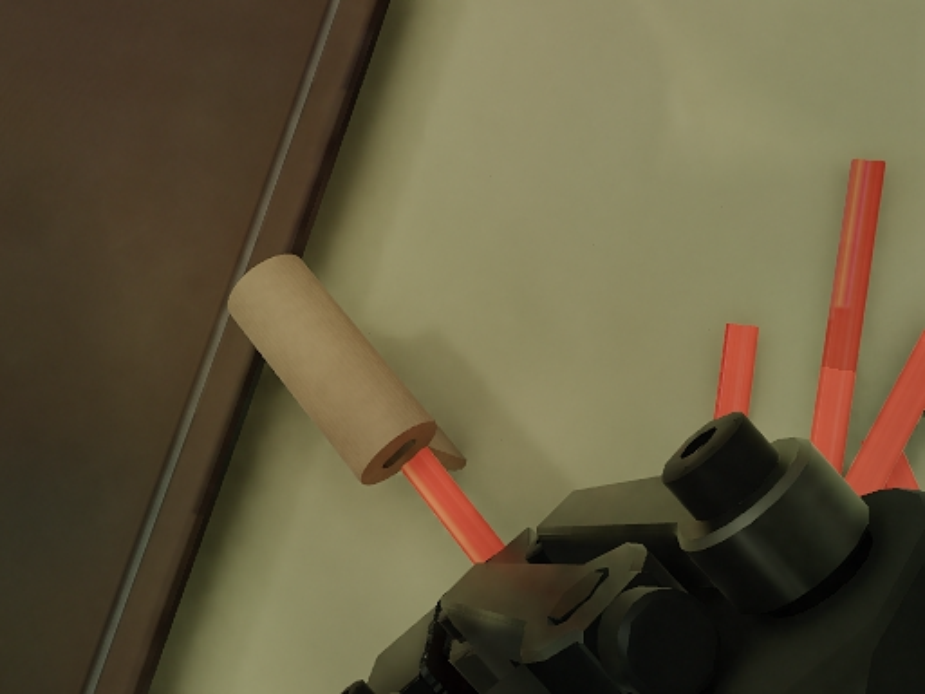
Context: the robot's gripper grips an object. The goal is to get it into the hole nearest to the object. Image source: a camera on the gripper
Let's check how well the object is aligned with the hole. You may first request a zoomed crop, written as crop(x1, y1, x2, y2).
crop(340, 390, 530, 580)
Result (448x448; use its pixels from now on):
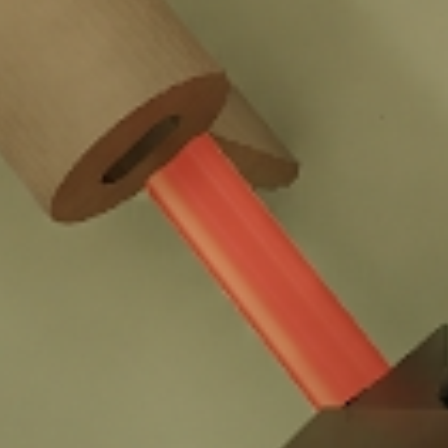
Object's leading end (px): (176, 161)
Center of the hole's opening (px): (141, 149)
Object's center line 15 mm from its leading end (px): (293, 311)
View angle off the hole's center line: 72°
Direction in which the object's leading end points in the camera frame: [-0.60, -0.71, 0.35]
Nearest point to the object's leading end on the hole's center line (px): (156, 168)
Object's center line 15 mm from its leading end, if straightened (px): (295, 309)
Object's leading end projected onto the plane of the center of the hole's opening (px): (161, 143)
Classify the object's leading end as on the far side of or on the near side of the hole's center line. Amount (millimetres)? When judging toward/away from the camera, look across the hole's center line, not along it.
1.9 mm to the far side
